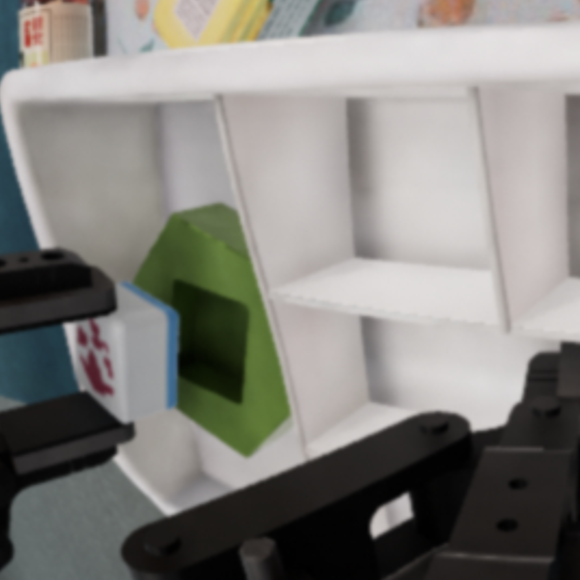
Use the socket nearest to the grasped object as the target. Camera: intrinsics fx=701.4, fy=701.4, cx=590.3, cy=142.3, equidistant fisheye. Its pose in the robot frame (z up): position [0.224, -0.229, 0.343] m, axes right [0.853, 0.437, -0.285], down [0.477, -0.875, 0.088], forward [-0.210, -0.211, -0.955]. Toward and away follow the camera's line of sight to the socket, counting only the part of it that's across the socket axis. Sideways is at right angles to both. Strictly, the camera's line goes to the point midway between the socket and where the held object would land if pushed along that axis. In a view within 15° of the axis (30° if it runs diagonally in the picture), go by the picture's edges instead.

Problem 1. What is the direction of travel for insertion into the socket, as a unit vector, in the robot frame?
[0.00, 0.00, -1.00]
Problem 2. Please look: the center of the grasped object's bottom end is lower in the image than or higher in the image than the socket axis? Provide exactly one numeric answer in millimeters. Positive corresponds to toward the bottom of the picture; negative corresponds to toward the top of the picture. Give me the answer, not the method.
-5.3
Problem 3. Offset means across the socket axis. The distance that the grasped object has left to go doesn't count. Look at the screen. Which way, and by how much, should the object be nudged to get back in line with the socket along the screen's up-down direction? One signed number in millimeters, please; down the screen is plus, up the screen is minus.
+5.3 mm
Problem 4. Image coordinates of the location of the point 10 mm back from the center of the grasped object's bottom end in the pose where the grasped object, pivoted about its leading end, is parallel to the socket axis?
[125, 352]
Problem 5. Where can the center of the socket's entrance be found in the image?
[204, 341]
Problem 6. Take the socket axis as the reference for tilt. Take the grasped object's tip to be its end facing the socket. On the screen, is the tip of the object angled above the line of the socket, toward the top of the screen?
No
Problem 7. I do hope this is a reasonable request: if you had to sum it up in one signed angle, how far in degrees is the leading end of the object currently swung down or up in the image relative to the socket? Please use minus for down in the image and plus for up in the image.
-6°
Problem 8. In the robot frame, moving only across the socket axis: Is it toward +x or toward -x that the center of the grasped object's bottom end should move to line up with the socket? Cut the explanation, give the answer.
+x
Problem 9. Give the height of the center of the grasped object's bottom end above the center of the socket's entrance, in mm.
12.0
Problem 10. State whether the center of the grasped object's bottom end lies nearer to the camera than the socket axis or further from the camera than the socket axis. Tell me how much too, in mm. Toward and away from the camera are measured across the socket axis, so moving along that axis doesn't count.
8.5 mm further
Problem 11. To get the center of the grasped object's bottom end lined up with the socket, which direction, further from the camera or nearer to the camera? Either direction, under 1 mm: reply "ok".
nearer
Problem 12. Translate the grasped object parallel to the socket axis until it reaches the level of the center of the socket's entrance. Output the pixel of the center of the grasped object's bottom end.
[182, 330]
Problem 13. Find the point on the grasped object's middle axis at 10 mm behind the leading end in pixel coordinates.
[122, 349]
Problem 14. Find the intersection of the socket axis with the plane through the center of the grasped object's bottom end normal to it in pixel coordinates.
[174, 354]
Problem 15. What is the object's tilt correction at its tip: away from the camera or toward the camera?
The tip needs 7° away from the camera.
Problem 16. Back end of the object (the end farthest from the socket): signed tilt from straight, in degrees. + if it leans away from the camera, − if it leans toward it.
7°
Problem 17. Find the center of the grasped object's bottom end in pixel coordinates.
[151, 342]
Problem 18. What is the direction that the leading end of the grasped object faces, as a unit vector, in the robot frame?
[0.15, 0.03, -0.99]
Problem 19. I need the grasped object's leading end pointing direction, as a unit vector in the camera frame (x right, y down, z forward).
[0.43, -0.04, 0.90]
